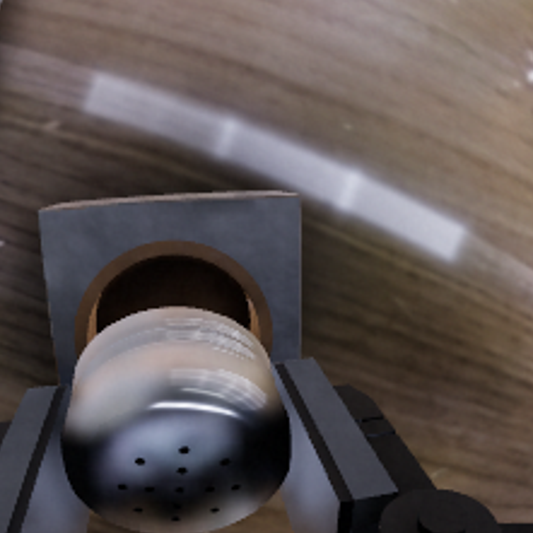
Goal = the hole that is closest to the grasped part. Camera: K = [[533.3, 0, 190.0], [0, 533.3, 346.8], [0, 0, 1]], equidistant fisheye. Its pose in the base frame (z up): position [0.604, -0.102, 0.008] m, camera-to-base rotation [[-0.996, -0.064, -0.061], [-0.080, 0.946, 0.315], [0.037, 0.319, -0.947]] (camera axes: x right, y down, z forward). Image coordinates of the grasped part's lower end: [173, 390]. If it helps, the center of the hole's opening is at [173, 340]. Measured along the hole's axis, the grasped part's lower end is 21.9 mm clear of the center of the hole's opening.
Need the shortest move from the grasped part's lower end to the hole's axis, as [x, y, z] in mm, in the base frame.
[-0.1, -1.7, 0.0]
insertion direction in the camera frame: [-0.04, -0.32, 0.95]
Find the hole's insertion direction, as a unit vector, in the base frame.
[0.00, 0.00, -1.00]
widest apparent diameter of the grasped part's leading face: 199 px
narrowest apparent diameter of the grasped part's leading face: 148 px
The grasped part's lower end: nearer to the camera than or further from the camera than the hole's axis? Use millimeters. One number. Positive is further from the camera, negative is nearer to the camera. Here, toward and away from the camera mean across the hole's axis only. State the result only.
1.7
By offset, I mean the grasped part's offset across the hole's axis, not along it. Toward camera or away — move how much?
1.7 mm toward the camera.
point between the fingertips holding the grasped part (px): [177, 444]
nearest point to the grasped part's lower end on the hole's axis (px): [174, 380]
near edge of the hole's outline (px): [172, 254]
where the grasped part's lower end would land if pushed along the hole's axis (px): [172, 348]
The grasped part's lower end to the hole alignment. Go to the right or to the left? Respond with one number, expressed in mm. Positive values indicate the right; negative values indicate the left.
0.2
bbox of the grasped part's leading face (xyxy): [73, 306, 272, 454]
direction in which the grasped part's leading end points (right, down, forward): [-0.07, -0.62, 0.79]
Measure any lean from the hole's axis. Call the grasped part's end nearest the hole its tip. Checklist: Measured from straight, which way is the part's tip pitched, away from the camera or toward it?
The tip is pitched 19° toward the camera.
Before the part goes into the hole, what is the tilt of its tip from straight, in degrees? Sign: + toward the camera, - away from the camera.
+19°
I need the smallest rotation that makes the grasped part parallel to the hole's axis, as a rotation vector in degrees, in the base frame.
[19, 3, 0]
